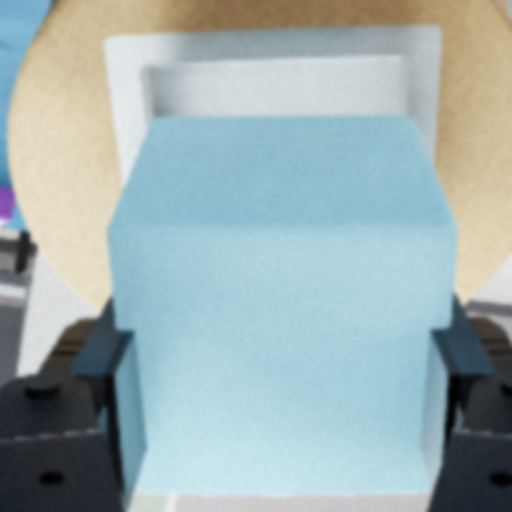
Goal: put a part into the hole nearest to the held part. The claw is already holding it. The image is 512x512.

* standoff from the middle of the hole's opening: 8.1 mm
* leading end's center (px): (283, 233)
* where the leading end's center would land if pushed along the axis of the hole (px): (283, 210)
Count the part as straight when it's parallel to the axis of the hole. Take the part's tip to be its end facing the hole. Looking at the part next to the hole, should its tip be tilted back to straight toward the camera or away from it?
Its tip should be tilted back toward the camera.
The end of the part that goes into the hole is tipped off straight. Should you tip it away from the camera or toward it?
toward
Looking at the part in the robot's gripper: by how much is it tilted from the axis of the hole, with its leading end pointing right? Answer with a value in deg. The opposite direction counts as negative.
1
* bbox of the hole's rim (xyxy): [138, 55, 408, 277]
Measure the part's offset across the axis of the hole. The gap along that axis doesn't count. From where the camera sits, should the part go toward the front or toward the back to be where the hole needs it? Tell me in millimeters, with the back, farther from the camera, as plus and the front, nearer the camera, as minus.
-8.9 mm
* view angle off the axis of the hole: 32°
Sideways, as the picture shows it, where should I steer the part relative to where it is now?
Further left
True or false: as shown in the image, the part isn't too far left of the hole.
True
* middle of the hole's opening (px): (278, 174)
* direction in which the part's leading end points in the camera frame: [0.02, -0.40, 0.91]
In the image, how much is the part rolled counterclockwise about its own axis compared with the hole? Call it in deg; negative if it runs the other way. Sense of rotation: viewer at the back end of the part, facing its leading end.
-1
